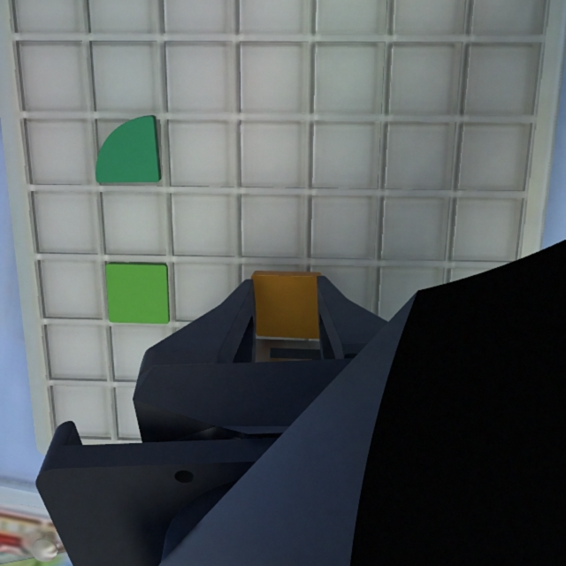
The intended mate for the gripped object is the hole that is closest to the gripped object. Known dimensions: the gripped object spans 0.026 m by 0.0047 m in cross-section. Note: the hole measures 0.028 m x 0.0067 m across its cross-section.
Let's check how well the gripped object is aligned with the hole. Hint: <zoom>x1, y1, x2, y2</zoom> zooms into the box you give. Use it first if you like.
<zoom>190, 210, 380, 400</zoom>
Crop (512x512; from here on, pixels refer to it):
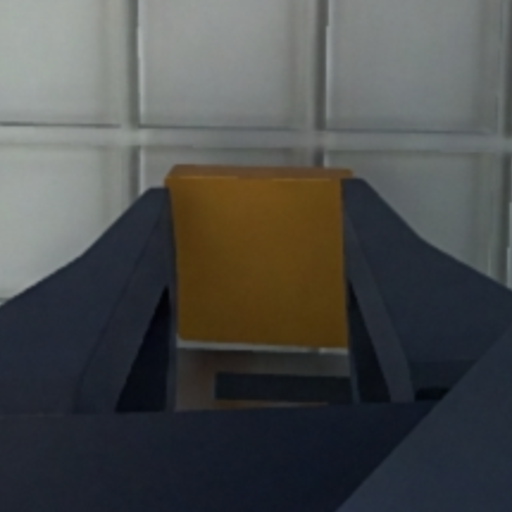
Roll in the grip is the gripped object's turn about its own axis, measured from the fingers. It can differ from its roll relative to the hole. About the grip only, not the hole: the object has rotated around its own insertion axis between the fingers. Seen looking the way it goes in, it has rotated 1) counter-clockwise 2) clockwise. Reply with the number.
2
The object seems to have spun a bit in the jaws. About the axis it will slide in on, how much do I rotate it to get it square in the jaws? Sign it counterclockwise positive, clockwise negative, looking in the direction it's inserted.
11.7°
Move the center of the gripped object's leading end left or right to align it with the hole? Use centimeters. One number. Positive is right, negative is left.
0.6
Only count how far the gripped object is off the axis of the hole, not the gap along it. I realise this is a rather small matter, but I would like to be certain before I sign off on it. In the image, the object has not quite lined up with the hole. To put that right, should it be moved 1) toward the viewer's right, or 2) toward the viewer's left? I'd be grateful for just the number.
1
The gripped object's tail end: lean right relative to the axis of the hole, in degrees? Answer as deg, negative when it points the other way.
-4.0
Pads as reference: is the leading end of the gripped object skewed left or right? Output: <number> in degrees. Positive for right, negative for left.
0.8
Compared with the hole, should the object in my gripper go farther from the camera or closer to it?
It should go closer to the camera.
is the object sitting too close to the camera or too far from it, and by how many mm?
too far from the camera, 10 mm
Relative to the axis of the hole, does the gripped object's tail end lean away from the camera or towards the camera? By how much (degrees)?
Away, 3.2°
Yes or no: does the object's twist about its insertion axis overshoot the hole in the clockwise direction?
Yes
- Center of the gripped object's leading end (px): (269, 337)
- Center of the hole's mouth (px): (312, 389)
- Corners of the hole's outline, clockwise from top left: (214, 371), (413, 379), (414, 407), (210, 399)
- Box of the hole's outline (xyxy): [210, 371, 414, 407]
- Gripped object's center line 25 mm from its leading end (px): (258, 178)
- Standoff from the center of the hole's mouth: 0.2 cm
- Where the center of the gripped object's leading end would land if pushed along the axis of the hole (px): (269, 350)
